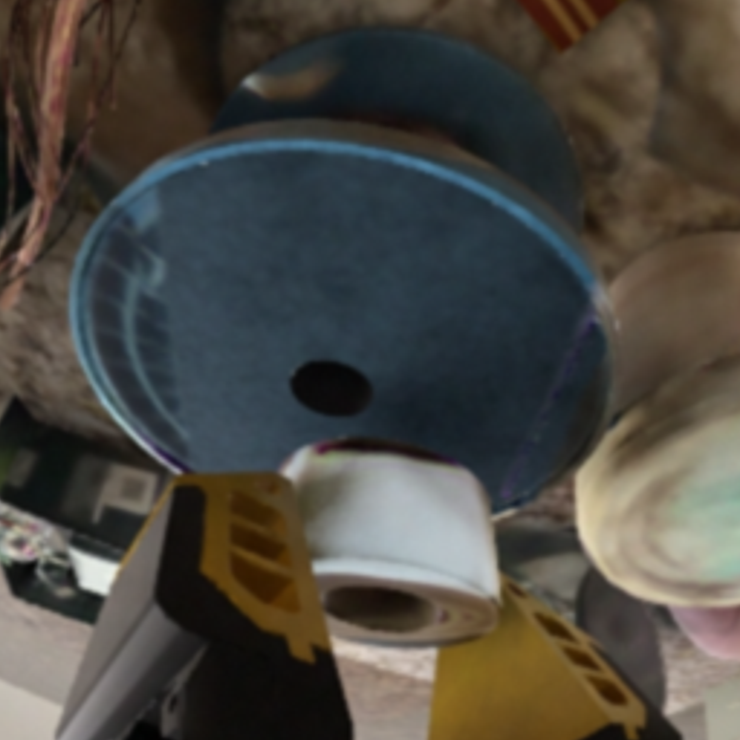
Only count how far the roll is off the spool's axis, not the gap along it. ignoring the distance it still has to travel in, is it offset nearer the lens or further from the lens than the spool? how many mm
further from the lens, 20.1 mm

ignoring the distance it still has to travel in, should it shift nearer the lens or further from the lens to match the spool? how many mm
nearer the lens, 20.1 mm

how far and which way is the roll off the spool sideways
16.3 mm right
